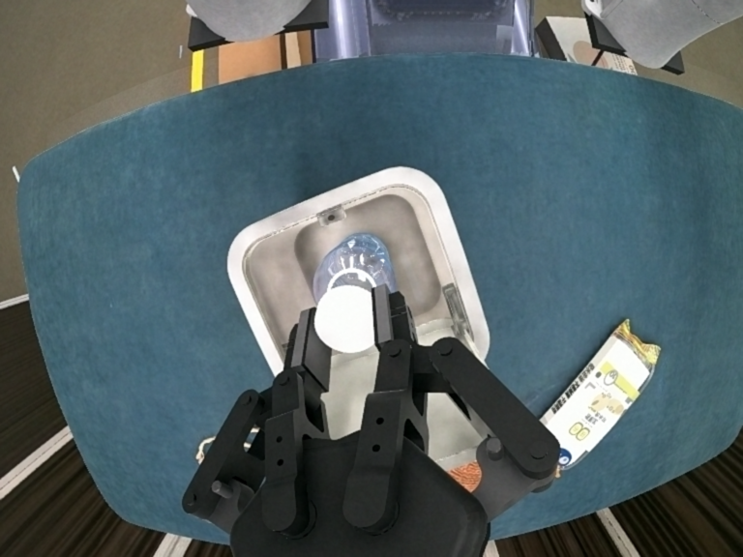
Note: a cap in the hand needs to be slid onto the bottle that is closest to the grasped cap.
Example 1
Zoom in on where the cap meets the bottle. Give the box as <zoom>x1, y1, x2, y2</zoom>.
<zoom>280, 230, 410, 360</zoom>
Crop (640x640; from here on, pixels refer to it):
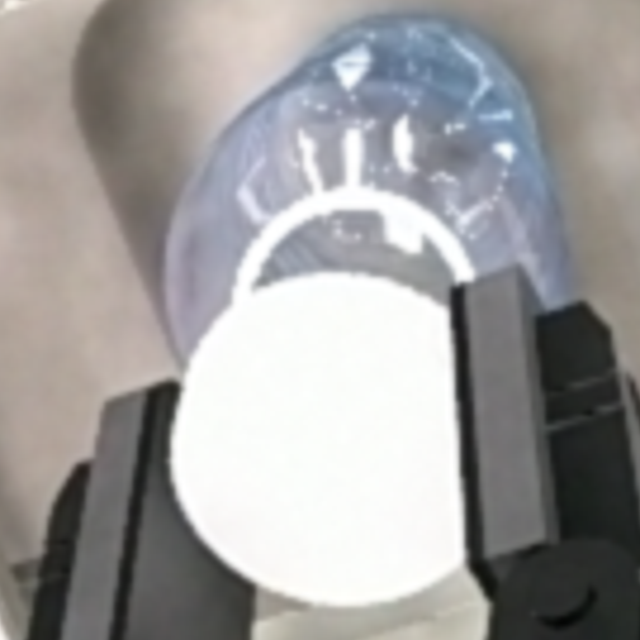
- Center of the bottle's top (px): (356, 314)
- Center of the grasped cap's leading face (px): (344, 414)
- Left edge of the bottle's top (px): (228, 313)
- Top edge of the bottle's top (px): (354, 186)
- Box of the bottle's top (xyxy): [230, 187, 482, 436]
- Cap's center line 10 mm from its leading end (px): (333, 473)
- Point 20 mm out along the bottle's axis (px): (342, 355)
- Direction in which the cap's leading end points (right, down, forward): [0.05, -0.45, 0.89]
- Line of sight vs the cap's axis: 33°
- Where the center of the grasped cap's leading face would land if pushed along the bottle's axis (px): (371, 319)
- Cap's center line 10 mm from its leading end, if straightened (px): (335, 445)

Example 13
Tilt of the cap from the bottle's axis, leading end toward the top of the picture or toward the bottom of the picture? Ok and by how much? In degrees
Up, 16°

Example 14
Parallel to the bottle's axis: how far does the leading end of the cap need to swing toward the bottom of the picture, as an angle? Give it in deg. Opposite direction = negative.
+16
